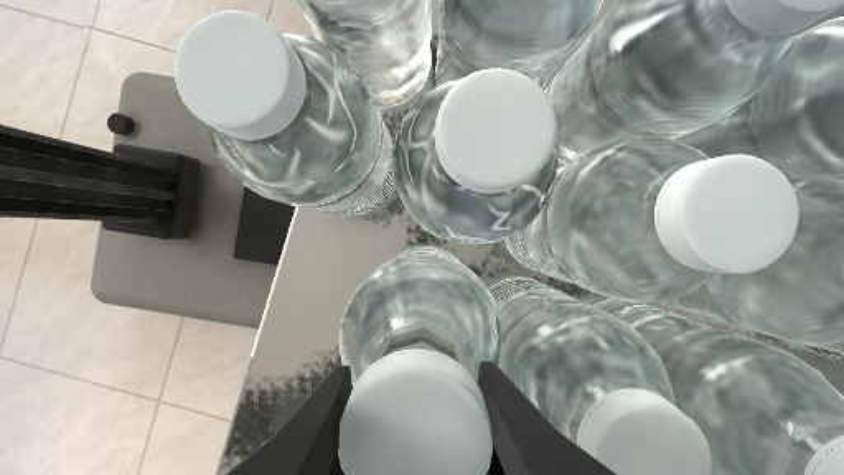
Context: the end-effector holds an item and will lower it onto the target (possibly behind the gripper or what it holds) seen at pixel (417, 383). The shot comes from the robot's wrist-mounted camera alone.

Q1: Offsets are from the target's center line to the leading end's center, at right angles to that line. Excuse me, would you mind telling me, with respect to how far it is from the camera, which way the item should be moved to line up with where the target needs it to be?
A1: Nearer the camera

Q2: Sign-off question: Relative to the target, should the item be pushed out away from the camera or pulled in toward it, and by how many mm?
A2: In toward the camera, 1.5 mm

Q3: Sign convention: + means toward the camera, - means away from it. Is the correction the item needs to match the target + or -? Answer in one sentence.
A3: The correction is +.
